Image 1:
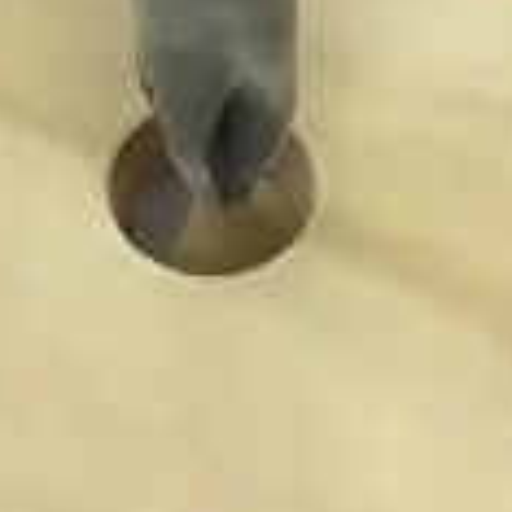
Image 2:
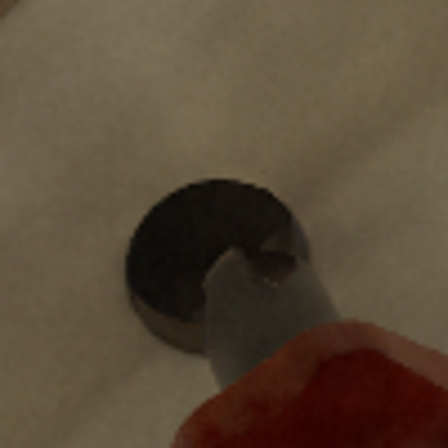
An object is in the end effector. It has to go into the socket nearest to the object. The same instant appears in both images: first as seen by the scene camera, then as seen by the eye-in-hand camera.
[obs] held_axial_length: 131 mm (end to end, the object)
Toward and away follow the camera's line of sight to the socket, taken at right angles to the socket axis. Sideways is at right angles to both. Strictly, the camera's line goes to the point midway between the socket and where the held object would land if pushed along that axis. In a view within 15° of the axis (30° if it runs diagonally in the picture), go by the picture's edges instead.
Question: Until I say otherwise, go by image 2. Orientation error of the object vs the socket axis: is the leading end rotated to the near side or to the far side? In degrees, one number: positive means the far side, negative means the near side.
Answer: -1
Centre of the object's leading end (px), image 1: (224, 186)
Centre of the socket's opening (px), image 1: (212, 184)
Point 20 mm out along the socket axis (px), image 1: (204, 16)
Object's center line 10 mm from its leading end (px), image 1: (219, 107)
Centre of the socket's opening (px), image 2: (218, 269)
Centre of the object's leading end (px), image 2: (241, 270)
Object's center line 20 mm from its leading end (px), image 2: (278, 347)
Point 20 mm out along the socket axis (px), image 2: (251, 341)
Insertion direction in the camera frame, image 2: [0.00, -0.26, 0.96]
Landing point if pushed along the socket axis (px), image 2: (238, 264)
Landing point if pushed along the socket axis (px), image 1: (224, 200)
